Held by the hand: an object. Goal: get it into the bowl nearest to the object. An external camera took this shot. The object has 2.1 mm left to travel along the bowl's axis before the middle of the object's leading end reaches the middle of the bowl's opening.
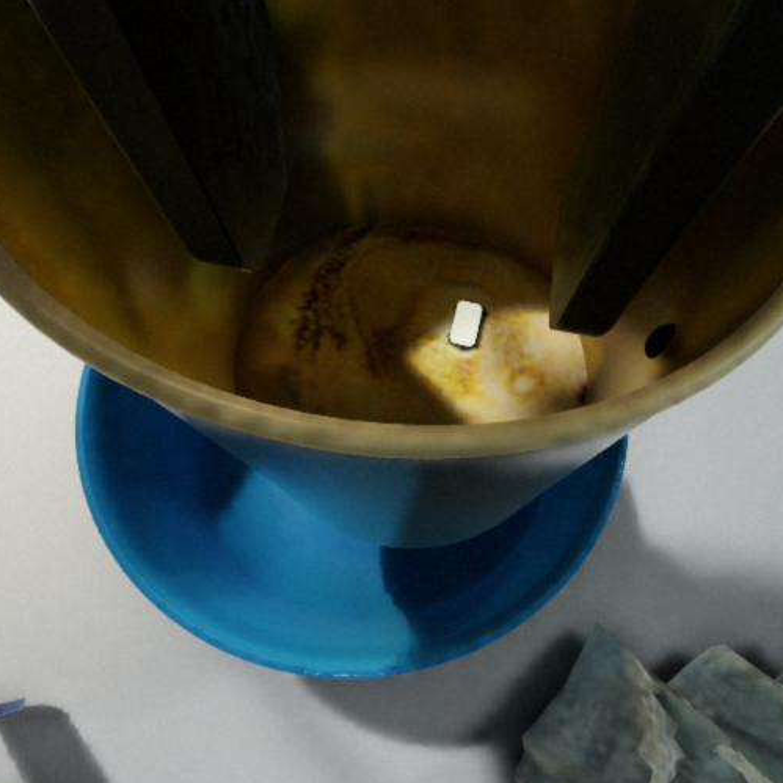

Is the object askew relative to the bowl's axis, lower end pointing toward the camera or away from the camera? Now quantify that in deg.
Toward, 1.6°

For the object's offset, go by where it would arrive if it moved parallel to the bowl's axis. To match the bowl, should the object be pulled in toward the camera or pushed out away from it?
Pushed out

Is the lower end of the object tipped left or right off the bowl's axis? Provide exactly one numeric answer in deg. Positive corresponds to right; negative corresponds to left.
-0.5

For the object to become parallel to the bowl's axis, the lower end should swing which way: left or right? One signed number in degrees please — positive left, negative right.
-0.5
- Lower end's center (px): (414, 395)
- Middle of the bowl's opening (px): (367, 386)
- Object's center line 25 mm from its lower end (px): (415, 310)
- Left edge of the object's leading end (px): (254, 408)
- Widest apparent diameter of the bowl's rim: 534 px
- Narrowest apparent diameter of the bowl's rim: 483 px
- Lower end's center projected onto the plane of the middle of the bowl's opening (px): (414, 399)
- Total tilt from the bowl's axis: 1.6°
